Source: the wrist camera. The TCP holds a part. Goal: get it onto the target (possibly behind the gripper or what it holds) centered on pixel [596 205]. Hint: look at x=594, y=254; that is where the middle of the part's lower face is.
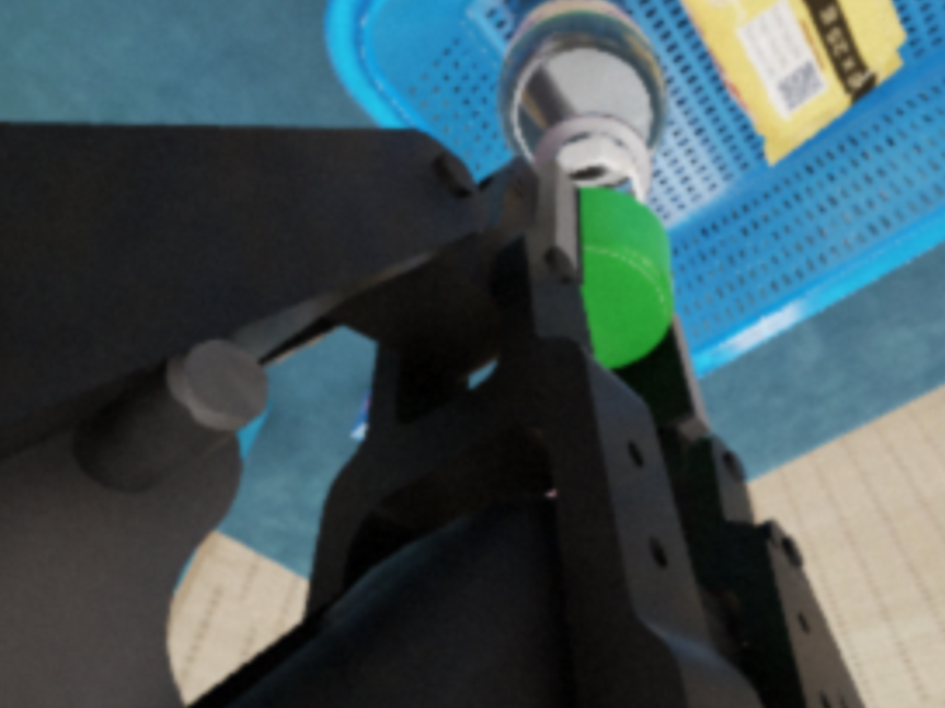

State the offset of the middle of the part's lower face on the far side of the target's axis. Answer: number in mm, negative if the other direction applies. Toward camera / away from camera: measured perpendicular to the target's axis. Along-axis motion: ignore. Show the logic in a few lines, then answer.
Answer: Leading end at x=594, y=254, target at x=596, y=205
Gap along the axis ≈ 34.1 mm
Pushed straight on, it lands at x=586, y=186
Its miss has a component of 19.5 px nearer to the camera
Scale that way ≈ 3.68 px/mm
Offset = 19.5 / 3.68 = 5.3 mm
Final answer: -5.3
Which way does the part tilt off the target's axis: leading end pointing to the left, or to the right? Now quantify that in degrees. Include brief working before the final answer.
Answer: Leading end at x=594, y=254
10 mm back along its center line: x=591, y=283
If it were straight, that would be at x=597, y=280
The difference has a component of 6.2 px to the left
At about 5.23 px/mm, that's 6.2 / 5.23 = 1.2 mm
Its tail end leans asin(1.2 / 10) = 7° that way, so its leading end points to the right
Final answer: 7° right
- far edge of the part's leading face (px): x=603, y=312
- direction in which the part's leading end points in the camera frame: [0.03, -0.62, 0.78]
